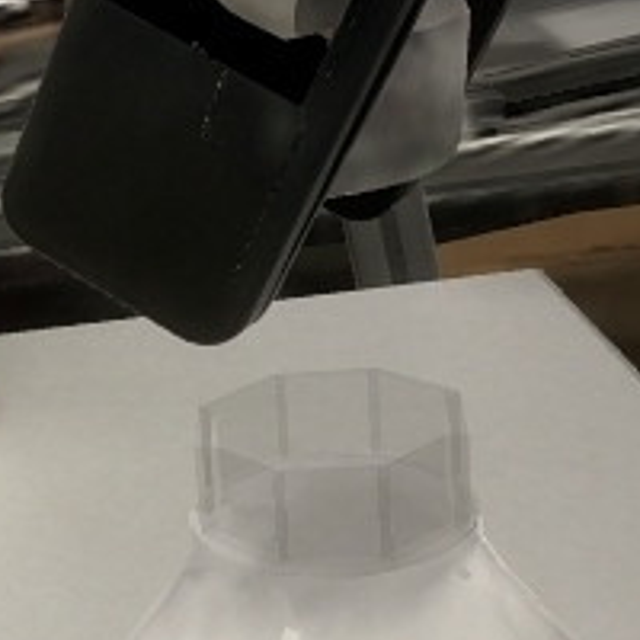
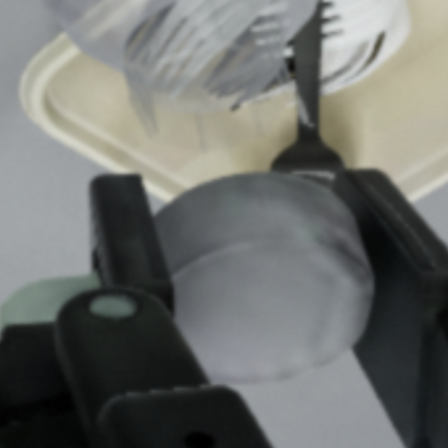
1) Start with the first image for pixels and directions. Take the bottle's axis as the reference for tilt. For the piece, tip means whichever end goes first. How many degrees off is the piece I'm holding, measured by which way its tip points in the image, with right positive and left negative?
-5°
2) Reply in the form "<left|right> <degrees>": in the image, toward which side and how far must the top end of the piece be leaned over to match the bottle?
left 5
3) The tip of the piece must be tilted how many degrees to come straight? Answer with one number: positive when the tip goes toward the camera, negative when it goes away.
+2°
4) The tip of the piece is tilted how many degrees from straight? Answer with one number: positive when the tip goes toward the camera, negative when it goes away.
-2°
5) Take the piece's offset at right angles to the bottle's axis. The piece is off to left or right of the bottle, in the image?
Left
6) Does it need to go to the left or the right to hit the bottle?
right
